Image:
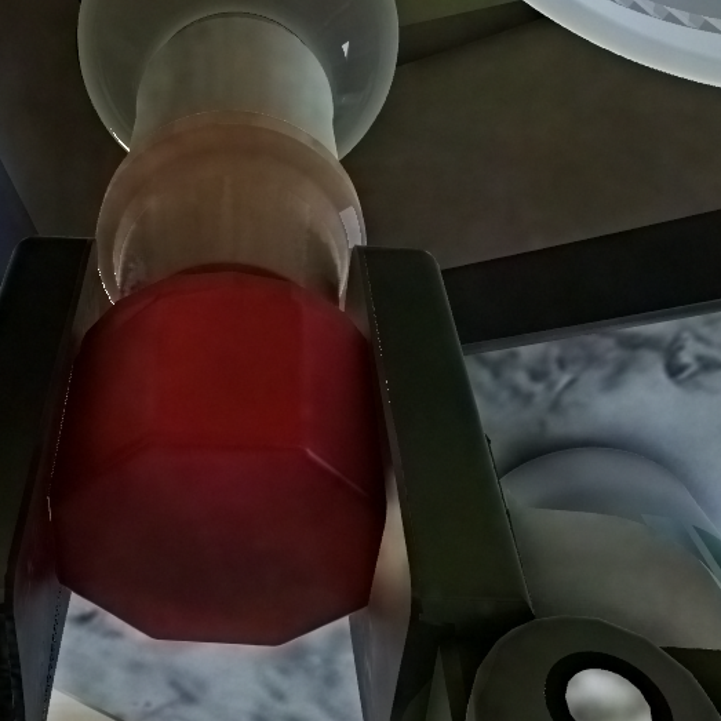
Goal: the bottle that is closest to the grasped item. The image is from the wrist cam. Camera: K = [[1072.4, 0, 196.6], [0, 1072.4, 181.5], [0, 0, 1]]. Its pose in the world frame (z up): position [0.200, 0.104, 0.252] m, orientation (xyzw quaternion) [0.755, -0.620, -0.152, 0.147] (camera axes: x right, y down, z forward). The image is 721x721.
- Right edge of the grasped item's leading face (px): [381, 391]

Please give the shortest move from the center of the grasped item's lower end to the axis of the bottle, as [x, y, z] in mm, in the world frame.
[0.0, 0.1, 0.0]

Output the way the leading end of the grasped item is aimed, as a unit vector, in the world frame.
[0.22, 0.04, -0.97]

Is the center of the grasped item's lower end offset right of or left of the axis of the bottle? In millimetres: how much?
0.1 mm right
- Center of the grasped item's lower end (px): [226, 385]
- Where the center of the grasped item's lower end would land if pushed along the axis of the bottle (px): [227, 358]
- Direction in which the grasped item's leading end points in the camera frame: [0.05, -0.61, 0.79]

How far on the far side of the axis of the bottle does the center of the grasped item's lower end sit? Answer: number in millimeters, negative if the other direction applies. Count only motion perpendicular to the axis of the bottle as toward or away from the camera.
0.0

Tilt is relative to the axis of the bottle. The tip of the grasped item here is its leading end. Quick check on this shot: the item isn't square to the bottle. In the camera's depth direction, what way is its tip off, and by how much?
Toward the camera, 13°
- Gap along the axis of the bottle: 3.7 mm
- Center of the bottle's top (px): [226, 358]
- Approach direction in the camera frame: [0.05, -0.41, 0.91]

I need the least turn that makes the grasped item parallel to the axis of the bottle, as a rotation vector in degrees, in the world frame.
[-2, 13, 0]
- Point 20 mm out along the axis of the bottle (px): [219, 532]
